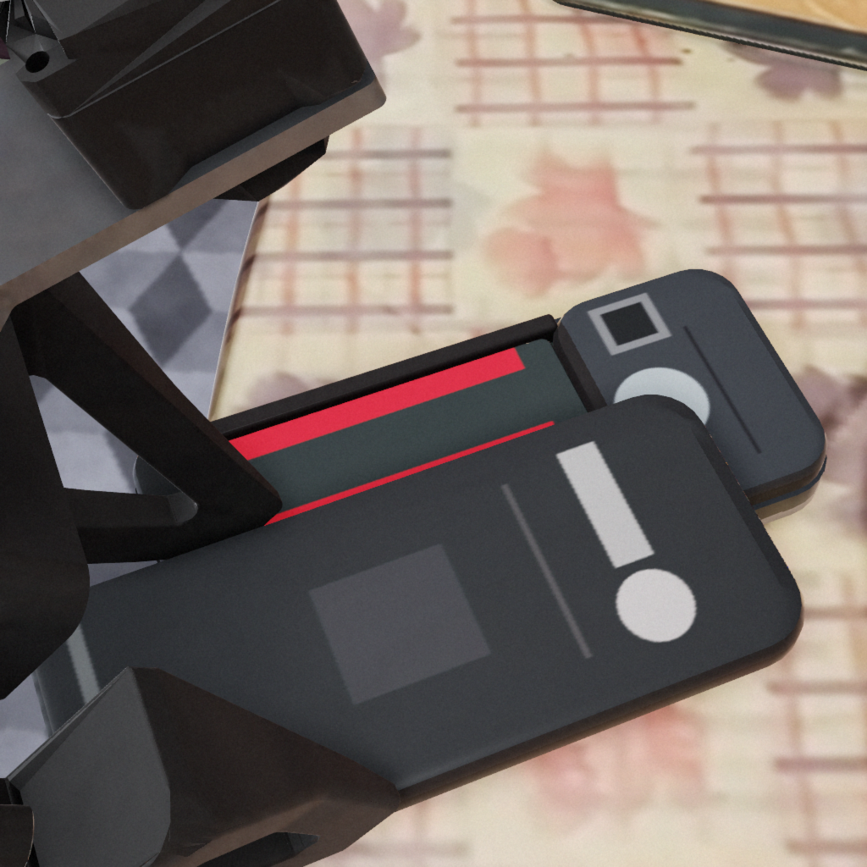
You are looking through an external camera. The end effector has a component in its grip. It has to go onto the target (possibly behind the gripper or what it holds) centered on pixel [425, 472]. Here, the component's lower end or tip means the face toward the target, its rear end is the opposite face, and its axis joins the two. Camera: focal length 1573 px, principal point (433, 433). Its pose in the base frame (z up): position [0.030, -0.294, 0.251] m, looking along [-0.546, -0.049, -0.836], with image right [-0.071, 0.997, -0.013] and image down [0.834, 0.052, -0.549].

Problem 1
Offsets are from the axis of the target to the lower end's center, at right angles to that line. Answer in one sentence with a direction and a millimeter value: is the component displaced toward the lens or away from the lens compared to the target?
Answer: It is displaced 32.6 mm toward the lens.
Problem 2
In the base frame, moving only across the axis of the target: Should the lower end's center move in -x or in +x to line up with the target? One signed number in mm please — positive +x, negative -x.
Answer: -32.7
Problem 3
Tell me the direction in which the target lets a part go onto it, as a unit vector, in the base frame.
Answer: [0.00, 0.00, -1.00]
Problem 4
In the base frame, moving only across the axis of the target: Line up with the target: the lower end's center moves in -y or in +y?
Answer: -y
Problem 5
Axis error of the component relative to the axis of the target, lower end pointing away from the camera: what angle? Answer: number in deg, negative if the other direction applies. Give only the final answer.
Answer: 0
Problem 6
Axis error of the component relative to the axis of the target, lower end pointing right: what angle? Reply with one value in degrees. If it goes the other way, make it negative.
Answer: 1
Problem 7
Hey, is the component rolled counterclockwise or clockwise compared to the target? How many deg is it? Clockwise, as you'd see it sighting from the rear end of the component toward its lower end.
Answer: 0°
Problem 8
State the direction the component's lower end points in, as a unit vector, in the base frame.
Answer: [-0.01, 0.01, -1.00]
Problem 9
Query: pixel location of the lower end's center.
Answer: (418, 634)
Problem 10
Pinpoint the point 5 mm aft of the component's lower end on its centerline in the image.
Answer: (417, 620)
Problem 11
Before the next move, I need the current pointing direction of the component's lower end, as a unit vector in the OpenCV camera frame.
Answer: [0.02, 0.54, 0.84]
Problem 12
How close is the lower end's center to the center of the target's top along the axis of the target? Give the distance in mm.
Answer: 2.6 mm
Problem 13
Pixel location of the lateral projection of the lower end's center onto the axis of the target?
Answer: (425, 464)
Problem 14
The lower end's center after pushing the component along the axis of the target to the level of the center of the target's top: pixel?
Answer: (418, 641)
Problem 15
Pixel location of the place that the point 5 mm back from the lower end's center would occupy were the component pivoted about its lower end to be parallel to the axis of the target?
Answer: (417, 620)
